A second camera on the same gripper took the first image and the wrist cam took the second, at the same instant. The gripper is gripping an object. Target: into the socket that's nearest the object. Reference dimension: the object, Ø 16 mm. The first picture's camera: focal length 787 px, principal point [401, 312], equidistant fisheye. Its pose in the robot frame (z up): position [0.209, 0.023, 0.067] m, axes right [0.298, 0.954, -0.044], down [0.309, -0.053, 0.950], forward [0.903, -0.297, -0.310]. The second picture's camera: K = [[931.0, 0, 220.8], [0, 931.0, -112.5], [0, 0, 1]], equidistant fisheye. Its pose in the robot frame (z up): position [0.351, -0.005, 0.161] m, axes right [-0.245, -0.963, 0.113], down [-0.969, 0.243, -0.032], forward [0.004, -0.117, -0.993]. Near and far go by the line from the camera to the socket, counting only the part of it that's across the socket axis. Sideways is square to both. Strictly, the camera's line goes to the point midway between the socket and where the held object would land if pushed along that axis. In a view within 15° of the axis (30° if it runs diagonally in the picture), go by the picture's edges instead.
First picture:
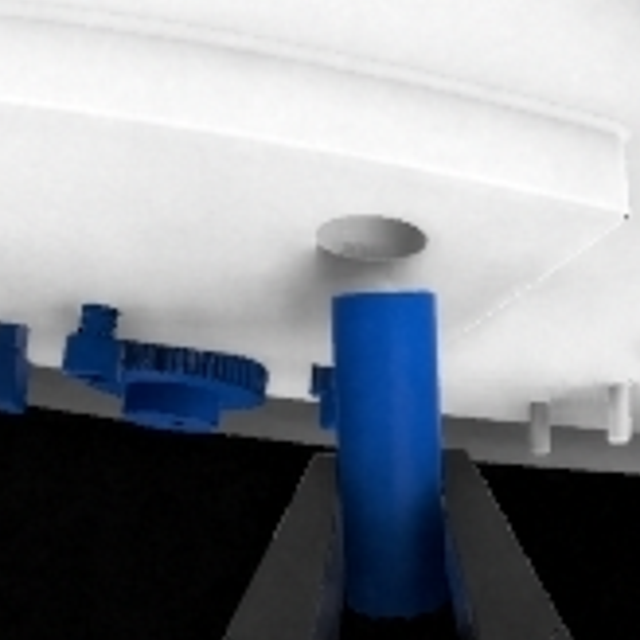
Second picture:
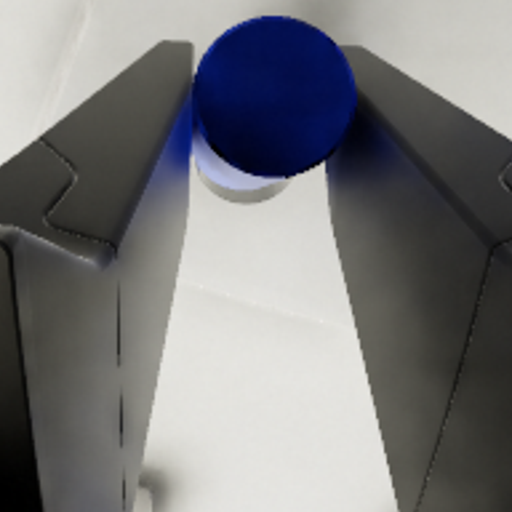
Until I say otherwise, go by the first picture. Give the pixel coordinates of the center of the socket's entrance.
[370, 239]
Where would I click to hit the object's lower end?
[382, 293]
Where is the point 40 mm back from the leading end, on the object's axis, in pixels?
[394, 548]
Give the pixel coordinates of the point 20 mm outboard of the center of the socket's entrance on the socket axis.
[362, 369]
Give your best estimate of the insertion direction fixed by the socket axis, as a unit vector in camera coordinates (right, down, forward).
[0.04, -0.95, 0.31]
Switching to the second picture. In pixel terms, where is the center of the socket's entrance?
[249, 153]
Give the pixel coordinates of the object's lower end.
[243, 136]
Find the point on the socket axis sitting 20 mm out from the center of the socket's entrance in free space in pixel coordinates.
[270, 188]
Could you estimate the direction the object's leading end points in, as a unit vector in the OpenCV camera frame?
[-0.04, 0.34, 0.94]
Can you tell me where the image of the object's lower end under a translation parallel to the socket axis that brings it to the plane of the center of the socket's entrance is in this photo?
[237, 126]
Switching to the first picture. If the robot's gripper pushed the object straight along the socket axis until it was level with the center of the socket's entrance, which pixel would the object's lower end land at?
[385, 251]
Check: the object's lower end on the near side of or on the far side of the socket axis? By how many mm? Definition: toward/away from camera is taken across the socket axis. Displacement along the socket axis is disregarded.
Far side, 4 mm
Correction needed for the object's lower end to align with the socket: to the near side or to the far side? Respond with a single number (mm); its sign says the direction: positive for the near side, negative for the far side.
+4
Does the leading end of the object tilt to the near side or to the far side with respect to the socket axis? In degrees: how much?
Near side, 17.6 deg
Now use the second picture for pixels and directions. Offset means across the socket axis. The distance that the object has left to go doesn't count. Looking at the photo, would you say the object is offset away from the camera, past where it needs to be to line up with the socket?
No
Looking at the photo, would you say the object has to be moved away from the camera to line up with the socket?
Yes
